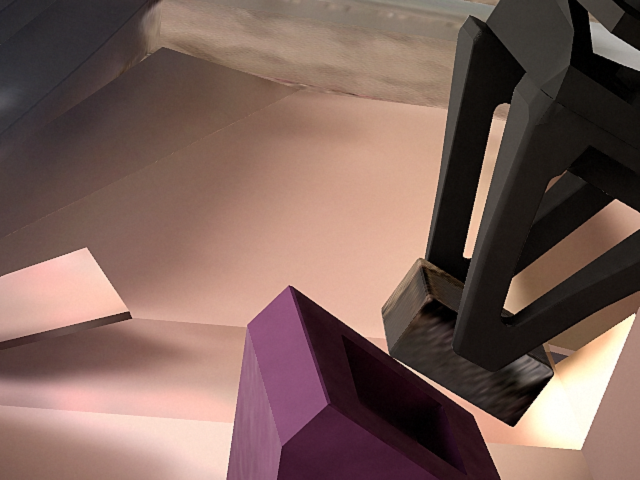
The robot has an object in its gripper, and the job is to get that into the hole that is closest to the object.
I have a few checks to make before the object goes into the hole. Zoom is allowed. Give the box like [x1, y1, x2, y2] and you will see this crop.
[300, 190, 590, 480]
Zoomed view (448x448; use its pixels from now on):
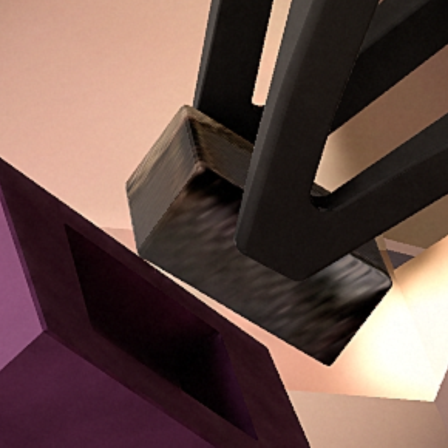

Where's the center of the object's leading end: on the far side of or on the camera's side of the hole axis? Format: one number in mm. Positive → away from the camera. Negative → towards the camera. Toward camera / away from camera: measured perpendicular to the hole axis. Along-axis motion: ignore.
-0.8

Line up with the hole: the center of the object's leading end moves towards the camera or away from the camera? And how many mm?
Away, 0.8 mm

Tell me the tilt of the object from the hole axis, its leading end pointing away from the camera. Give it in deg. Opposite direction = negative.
1

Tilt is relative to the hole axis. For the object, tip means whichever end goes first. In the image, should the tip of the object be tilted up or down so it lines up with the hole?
up

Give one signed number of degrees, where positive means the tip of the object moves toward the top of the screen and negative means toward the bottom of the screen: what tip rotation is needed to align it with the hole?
10

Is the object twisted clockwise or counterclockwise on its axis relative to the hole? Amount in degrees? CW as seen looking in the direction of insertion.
Clockwise, 11°

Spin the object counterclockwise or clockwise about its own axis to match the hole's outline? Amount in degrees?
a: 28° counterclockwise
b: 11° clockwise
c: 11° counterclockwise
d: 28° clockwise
c

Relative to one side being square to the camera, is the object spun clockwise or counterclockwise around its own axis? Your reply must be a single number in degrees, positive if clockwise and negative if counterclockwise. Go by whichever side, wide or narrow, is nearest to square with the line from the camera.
-25
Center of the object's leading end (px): (223, 276)
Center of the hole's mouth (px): (159, 331)
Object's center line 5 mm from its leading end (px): (239, 255)
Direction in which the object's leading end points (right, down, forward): [-0.57, 0.78, 0.27]
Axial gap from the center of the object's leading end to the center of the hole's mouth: 16.1 mm
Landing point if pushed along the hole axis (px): (159, 333)
